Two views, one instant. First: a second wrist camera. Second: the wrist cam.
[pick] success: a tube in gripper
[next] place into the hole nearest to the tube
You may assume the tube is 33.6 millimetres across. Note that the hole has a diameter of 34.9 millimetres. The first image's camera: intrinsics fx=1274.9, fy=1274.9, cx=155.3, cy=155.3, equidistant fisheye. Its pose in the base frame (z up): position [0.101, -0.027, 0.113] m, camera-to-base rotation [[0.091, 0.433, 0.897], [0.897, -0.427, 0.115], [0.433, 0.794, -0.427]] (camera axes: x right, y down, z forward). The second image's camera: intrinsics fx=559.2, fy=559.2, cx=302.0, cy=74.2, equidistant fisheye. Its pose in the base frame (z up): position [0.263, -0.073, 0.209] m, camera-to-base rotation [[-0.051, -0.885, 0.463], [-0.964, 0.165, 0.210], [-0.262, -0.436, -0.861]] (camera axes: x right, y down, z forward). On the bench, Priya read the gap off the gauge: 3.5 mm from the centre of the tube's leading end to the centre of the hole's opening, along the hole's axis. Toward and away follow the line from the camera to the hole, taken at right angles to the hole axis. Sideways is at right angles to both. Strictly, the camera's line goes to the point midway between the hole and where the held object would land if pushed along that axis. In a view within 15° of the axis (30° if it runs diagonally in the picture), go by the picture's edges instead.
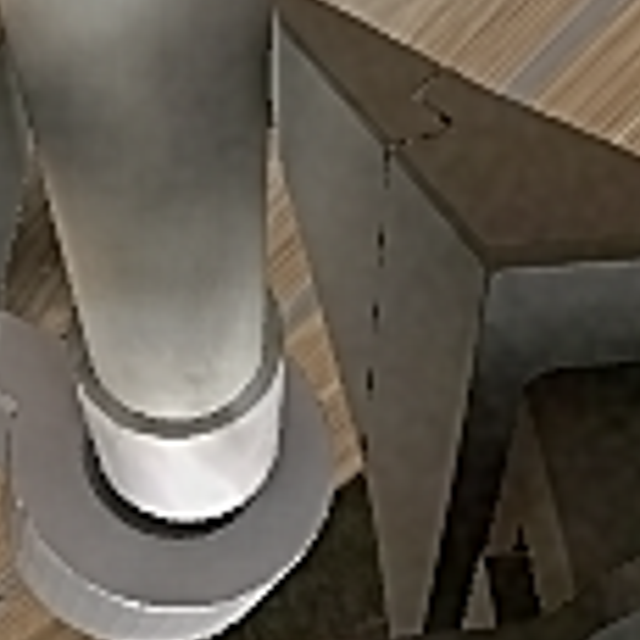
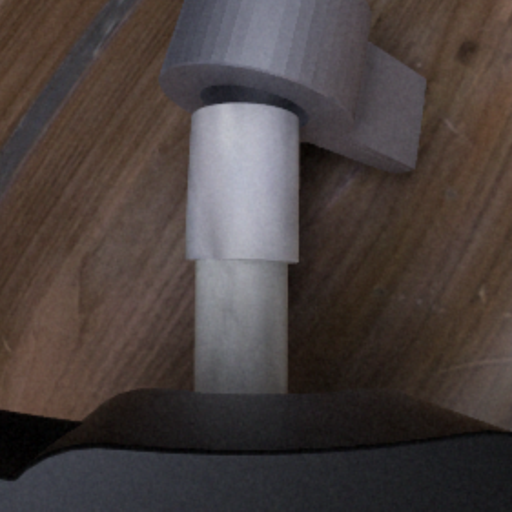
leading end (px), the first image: (187, 434)
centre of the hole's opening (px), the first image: (174, 449)
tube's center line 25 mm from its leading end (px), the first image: (181, 383)
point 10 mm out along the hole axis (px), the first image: (183, 431)
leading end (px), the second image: (245, 119)
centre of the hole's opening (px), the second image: (254, 108)
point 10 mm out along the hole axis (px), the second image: (246, 138)
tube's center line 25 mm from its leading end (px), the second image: (243, 198)
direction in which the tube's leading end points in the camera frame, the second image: [0.00, -0.93, 0.37]
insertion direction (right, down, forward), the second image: [0.20, -0.90, 0.39]
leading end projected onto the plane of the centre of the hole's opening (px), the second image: (247, 109)
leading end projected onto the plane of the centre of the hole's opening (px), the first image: (184, 440)
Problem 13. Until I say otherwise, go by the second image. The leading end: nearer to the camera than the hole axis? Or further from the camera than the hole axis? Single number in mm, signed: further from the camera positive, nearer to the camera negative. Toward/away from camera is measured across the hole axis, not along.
2
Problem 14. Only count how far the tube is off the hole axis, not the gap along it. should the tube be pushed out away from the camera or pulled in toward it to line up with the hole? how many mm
pulled in toward the camera, 2 mm
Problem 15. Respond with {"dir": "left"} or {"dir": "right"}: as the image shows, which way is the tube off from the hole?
{"dir": "left"}
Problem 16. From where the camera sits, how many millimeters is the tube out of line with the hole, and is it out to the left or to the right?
2 mm, to the left
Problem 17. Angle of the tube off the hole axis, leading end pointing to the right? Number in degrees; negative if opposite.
-12
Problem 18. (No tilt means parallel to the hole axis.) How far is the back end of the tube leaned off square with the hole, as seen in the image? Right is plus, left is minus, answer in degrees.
12°
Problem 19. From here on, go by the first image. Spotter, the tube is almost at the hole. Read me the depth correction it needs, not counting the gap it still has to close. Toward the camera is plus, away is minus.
+3 mm
